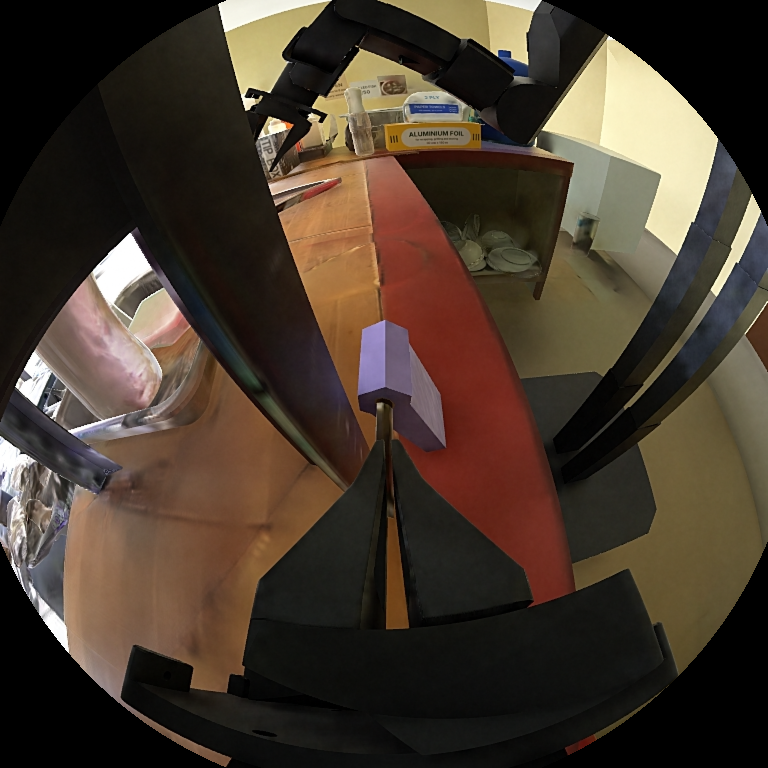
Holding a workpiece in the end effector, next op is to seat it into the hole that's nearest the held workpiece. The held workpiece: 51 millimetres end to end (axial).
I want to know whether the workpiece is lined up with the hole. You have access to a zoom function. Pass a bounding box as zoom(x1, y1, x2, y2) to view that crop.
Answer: zoom(340, 350, 440, 450)
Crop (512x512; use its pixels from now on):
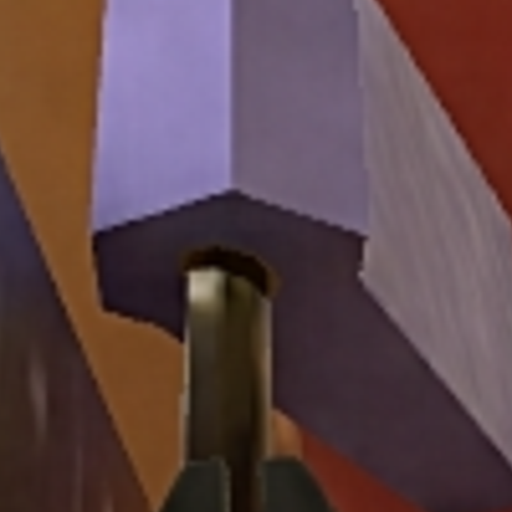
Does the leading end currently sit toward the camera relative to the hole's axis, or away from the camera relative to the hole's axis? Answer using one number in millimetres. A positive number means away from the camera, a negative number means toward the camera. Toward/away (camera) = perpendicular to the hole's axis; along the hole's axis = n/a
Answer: -2
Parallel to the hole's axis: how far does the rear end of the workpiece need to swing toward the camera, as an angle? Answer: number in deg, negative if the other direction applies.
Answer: -2
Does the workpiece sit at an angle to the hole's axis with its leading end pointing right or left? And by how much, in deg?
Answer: 0 degrees
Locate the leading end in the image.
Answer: (227, 289)
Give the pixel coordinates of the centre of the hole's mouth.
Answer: (228, 274)
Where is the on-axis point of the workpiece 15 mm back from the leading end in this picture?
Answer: (227, 440)
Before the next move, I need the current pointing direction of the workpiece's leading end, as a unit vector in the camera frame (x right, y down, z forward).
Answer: [0.00, -0.80, 0.60]
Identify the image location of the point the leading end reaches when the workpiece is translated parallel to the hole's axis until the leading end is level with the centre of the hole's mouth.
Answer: (227, 262)
